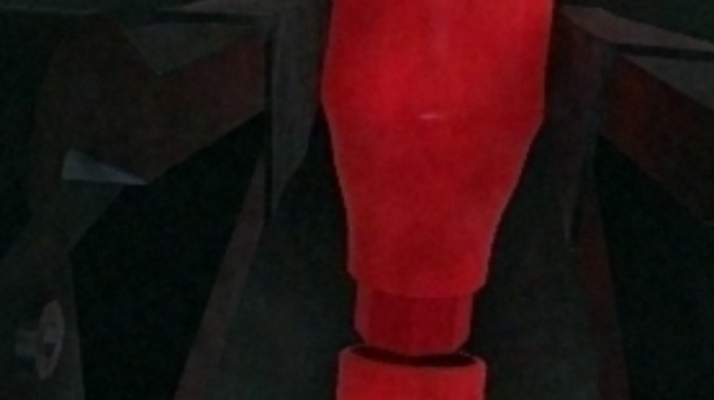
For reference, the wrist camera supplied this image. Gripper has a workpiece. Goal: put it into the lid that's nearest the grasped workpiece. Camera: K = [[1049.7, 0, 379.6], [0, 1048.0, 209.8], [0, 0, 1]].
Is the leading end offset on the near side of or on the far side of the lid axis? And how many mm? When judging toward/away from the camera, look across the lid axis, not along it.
Unclear from this view: somewhere between 7 mm to the near side and 3 mm to the far side. I'd look again from closer, or from another side.

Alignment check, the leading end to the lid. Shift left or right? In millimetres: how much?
Right, 1 mm

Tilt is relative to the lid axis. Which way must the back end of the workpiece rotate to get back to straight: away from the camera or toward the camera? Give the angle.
Away from the camera, 15°
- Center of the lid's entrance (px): [413, 355]
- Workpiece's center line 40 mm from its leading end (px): [438, 46]
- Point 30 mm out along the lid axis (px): [430, 140]
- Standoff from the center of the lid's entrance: 3 mm
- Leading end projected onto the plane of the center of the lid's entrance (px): [409, 355]
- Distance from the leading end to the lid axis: 1 mm
